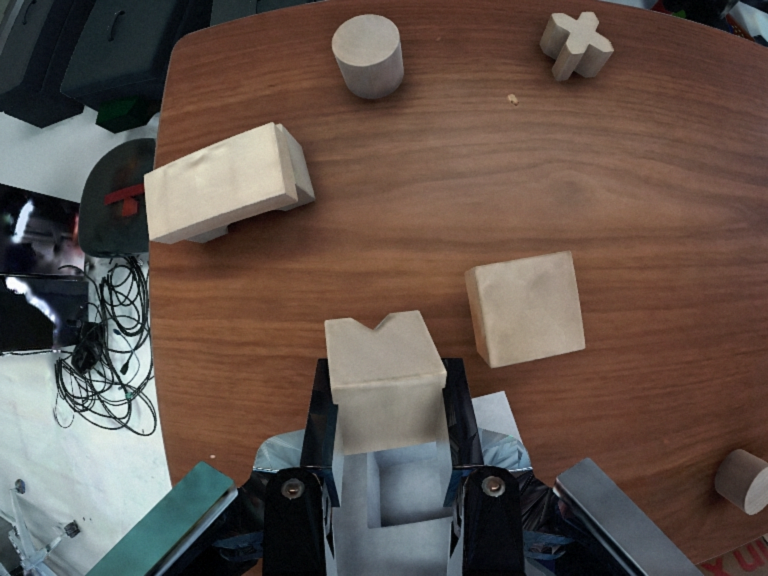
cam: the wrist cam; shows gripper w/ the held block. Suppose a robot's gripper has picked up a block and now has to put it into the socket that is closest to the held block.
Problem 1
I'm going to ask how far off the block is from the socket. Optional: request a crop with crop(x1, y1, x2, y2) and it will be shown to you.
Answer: crop(260, 270, 560, 570)
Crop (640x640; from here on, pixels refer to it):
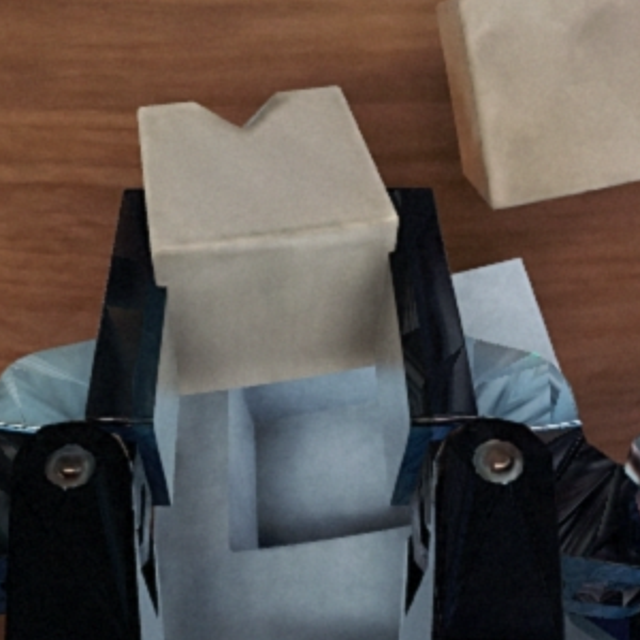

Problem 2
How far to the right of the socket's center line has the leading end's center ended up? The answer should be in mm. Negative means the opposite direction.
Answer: -3.6

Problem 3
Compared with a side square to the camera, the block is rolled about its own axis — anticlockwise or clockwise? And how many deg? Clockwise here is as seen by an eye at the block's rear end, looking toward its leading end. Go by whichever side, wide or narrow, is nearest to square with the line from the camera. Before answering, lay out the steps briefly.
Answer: Across its leading end, its midline runs from [162, 320] to [354, 293]
Square to the camera, that would run from [162, 308] to [357, 304]
So it's rolled about 9° anticlockwise
Answer: 9 degrees anticlockwise

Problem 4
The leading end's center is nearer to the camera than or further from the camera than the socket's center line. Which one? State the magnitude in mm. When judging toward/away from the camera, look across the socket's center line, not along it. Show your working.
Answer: Leading end at [260, 307], socket at [337, 438]
Gap along the axis ≈ 20.9 mm
Pushed straight in, it lands at [291, 384]
Its miss has a component of 67.3 px further from the camera
Scale that way ≈ 4.95 px/mm
Offset = 67.3 / 4.95 = 13.6 mm
Answer: 13.6 mm further

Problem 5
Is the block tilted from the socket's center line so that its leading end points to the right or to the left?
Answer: Left

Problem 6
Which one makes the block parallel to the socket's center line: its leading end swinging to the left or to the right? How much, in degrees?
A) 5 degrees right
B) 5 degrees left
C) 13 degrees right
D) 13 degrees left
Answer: C

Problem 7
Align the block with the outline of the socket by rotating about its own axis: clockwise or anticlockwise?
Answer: Clockwise

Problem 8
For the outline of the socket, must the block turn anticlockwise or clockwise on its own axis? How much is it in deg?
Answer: 8 degrees clockwise

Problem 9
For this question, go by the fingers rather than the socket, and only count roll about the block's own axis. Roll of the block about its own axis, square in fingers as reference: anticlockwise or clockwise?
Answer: Anticlockwise
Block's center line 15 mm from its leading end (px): [258, 237]
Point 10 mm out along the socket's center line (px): [324, 406]
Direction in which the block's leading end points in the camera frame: [0.01, 0.86, 0.51]
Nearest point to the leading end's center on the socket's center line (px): [309, 365]
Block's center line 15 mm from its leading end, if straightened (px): [233, 240]
